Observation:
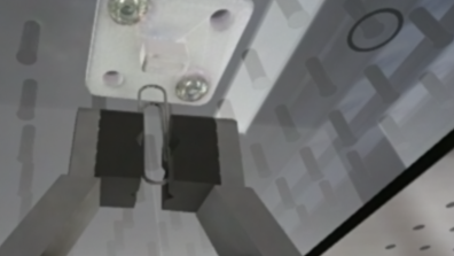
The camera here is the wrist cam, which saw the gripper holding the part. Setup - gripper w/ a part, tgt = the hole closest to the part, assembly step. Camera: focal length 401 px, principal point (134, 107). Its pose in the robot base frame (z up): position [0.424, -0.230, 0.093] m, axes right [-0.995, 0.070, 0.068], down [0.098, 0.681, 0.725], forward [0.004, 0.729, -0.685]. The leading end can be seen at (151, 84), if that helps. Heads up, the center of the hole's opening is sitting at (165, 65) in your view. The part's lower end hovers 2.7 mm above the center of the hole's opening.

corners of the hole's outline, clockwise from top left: (149, 60), (184, 64), (181, 70), (147, 66)
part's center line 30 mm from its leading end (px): (154, 168)
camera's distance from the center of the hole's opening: 10.9 cm
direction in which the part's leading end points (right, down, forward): [0.02, -0.64, 0.77]
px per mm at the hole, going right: 3.7
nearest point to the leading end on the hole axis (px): (167, 71)
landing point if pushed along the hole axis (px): (151, 78)
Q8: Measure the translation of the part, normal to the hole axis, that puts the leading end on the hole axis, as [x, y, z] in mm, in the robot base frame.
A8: [-4.2, -4.2, 0.0]
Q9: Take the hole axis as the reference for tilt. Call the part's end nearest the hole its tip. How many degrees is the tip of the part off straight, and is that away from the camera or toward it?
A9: 7.7°, away from the camera
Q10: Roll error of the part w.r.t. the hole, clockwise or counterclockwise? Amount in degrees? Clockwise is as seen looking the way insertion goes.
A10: counterclockwise, 12.0 degrees
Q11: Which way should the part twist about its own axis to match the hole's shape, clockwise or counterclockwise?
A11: clockwise
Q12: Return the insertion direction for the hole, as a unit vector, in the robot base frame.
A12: [0.00, 0.00, -1.00]
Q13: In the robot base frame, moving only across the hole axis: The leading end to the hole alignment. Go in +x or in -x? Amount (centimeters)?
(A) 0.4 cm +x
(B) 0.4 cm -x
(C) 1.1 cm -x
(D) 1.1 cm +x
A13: B
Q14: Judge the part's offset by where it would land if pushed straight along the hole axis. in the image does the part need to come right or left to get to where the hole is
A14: right
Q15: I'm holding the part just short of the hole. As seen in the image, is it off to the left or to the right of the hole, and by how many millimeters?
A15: To the left, 5 mm
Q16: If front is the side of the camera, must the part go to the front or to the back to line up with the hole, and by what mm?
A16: To the front, 4 mm.
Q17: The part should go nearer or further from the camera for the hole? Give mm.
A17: Nearer, 4 mm.
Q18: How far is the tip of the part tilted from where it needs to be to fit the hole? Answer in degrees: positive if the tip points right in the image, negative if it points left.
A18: +3.6°
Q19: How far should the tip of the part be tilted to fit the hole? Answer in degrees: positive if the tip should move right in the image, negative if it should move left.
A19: -3.6°
